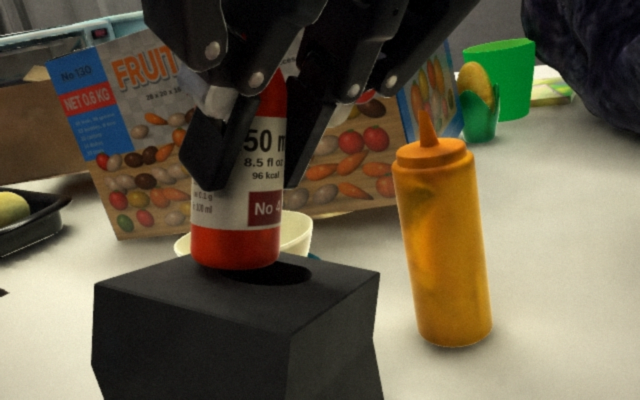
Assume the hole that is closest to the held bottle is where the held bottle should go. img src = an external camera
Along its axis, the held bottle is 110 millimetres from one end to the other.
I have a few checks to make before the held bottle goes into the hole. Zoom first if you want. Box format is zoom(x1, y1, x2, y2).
zoom(130, 100, 390, 360)
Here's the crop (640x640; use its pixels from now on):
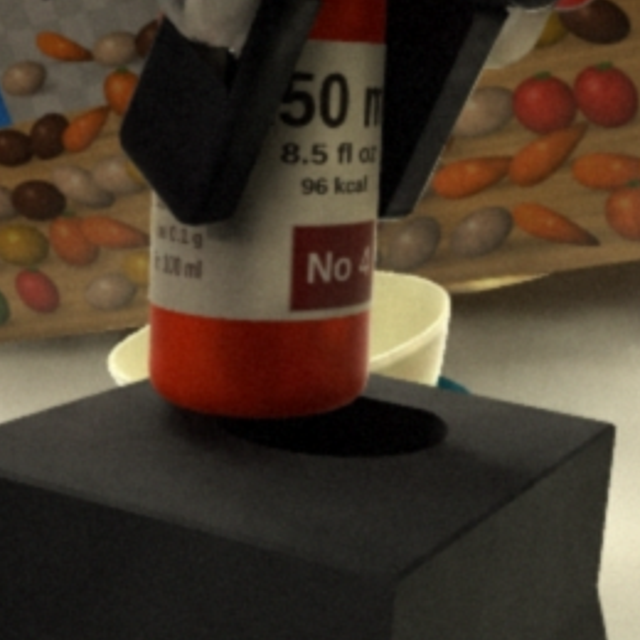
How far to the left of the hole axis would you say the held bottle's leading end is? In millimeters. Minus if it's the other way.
11
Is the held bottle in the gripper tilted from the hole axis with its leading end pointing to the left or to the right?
Right
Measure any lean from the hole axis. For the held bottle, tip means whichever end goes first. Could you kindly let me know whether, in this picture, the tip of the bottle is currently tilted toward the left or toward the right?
The tip is tilted toward the right.
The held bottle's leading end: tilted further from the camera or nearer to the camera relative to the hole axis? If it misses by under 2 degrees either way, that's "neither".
neither
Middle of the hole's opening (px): (331, 420)
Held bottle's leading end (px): (258, 396)
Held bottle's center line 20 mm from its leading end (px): (263, 264)
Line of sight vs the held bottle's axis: 76 degrees
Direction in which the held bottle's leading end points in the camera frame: [-0.05, 0.99, 0.13]
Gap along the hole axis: 3 mm
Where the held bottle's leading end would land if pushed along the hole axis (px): (257, 416)
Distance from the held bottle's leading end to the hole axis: 11 mm
